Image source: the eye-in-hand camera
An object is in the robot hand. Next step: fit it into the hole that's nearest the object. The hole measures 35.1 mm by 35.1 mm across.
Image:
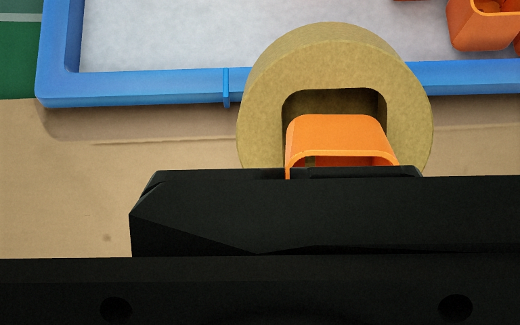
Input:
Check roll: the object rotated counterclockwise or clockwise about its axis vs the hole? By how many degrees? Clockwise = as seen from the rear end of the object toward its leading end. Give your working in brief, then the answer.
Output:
Across its leading end, its midline runs from [286, 157] to [379, 158]
Matched to the hole, that would run from [286, 158] to [379, 156]
So it's rolled about 2° clockwise
Answer: 2° clockwise
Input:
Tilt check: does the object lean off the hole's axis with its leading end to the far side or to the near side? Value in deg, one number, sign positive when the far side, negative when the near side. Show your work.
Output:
If it were straight, the object would be seen about 23° from end-on
It's seen about 22° from end-on
Its rear end leans 23 - 22 = 1° to the near side, so its leading end points to the far side
Answer: 1
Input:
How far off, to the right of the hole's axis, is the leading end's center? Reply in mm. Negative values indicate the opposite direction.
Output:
-1.6
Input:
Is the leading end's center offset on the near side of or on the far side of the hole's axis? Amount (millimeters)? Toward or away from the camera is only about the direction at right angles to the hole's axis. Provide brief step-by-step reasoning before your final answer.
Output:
Leading end at [332, 157], hole at [333, 138]
Gap along the axis ≈ 4.1 mm
Pushed straight in, it lands at [331, 152]
Its miss has a component of 13.5 px to the far side
Scale that way ≈ 2.73 px/mm
Offset = 13.5 / 2.73 = 4.9 mm
Answer: 4.9 mm to the far side
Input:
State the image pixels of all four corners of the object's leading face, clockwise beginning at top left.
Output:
[286, 112], [382, 113], [376, 200], [285, 198]
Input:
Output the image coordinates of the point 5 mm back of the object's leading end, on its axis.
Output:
[333, 163]
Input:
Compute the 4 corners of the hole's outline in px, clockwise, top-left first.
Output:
[280, 90], [388, 86], [384, 184], [283, 187]
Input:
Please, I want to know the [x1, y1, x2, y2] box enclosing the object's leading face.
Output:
[285, 112, 382, 200]
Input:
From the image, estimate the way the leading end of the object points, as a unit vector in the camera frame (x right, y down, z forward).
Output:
[0.05, -0.38, 0.93]
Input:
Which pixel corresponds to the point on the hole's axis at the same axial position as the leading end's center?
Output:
[334, 143]
